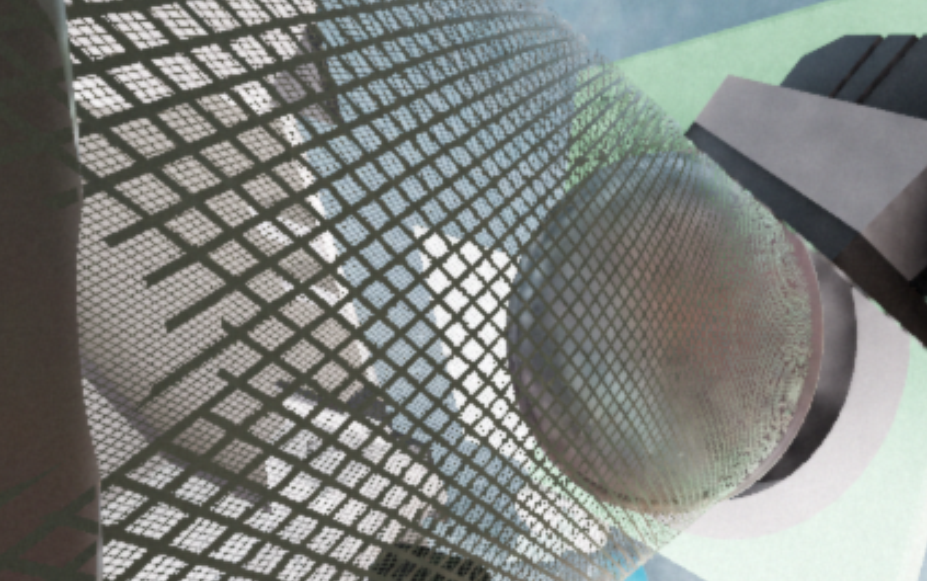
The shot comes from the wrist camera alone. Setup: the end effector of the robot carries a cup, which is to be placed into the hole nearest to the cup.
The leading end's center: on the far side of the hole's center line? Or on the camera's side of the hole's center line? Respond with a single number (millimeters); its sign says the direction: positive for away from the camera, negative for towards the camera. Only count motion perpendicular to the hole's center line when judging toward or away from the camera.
0.8
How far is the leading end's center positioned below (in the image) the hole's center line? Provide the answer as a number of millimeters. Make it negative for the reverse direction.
-0.6
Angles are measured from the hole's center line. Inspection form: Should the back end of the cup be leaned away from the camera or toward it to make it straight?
The back end should be leaned 9° away from the camera.
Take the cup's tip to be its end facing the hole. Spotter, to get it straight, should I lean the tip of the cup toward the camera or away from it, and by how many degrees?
Toward the camera, 9°
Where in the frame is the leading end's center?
[638, 337]
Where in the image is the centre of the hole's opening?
[689, 342]
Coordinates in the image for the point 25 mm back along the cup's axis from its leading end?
[573, 335]
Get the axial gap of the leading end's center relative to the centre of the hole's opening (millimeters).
20.9
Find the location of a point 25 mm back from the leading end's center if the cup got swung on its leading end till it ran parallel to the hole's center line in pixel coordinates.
[558, 333]
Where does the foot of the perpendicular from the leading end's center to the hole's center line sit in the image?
[641, 340]
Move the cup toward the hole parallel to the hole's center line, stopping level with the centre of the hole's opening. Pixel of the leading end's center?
[686, 340]
